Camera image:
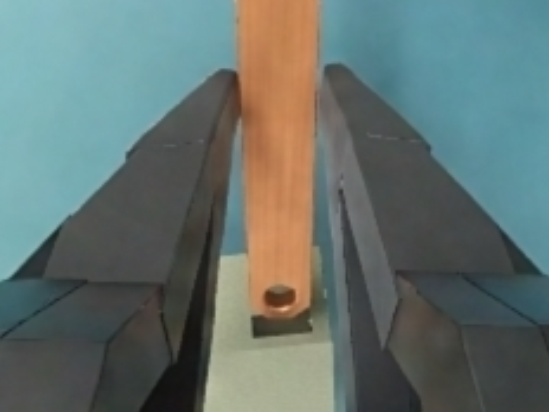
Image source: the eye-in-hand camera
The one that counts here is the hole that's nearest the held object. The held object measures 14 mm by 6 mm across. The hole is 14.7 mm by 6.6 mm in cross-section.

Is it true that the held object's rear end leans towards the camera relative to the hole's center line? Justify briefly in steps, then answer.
If it were straight, the held object would be seen about 35° from end-on
It's seen about 43° from end-on
Its rear end leans 43 - 35 = 8° away from the camera, so its leading end points towards the camera
So: no
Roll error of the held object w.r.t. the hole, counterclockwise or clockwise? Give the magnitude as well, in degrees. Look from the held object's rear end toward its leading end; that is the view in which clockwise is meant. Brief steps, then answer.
Across its leading end, its midline runs from x=261, y=310 to x=298, y=309
Matched to the hole, that would run from x=261, y=310 to x=298, y=308
So it's rolled about 2° clockwise
So: 2° clockwise
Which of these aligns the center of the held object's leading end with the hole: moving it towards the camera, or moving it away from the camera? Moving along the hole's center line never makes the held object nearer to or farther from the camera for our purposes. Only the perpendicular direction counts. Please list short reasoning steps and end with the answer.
Leading end at x=280, y=309, hole at x=281, y=324
Gap along the axis ≈ 2.4 mm
Pushed straight in, it lands at x=280, y=315
Its miss has a component of 9.0 px away from the camera
Scale that way ≈ 3.4 px/mm
Offset = 9.0 / 3.4 = 2.6 mm
So: towards
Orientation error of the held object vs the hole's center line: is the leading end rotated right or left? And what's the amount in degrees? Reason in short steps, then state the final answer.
Leading end at x=280, y=309
50 mm back along its center line: x=278, y=129
If it were straight, that would be at x=257, y=155
The difference has a component of 24.3 px right
At about 5.37 px/mm, that's 24.3 / 5.37 = 4.5 mm
Its rear end leans asin(4.5 / 50) = 5° that way, so its leading end points left
So: 5° left
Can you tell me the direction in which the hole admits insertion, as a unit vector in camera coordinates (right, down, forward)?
[0.05, 0.55, 0.84]
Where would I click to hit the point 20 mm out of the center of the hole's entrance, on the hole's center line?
x=273, y=274
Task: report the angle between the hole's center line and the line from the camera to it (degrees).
33
